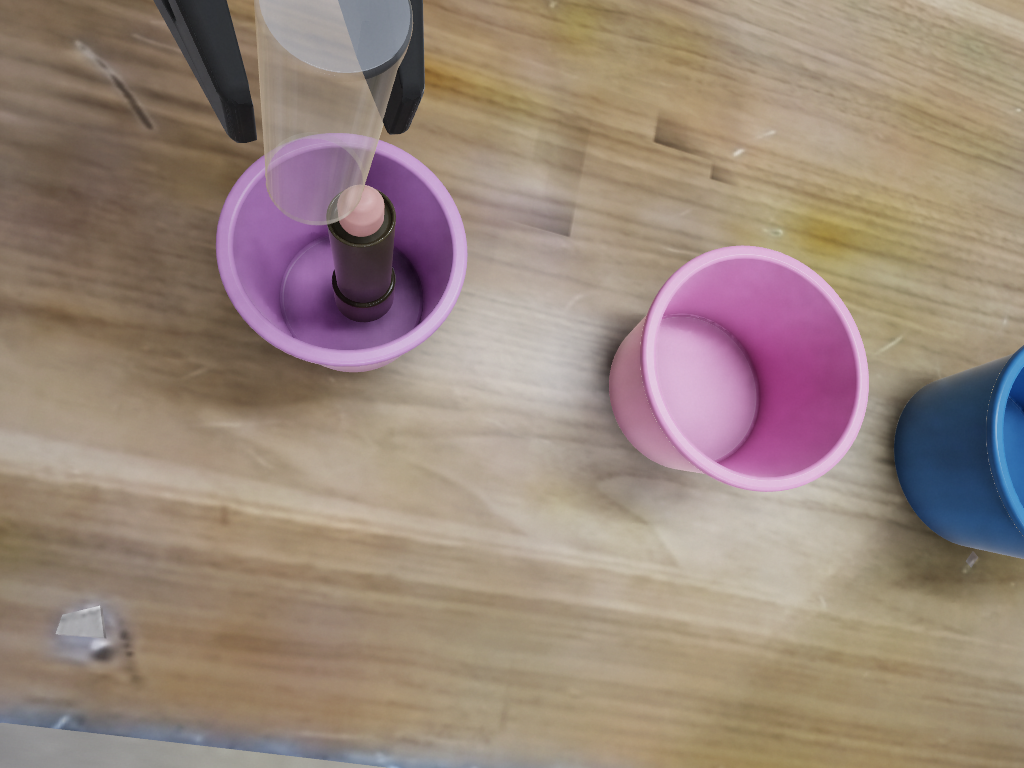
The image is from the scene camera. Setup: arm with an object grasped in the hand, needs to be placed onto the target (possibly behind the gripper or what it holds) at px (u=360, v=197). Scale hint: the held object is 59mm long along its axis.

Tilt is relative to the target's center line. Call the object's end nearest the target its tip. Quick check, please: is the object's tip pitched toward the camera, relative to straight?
No
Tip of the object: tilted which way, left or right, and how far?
6.6° to the left
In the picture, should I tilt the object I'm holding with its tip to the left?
No
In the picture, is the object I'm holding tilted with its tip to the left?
Yes
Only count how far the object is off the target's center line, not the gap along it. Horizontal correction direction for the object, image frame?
right
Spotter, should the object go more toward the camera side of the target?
Yes
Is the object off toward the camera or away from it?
away
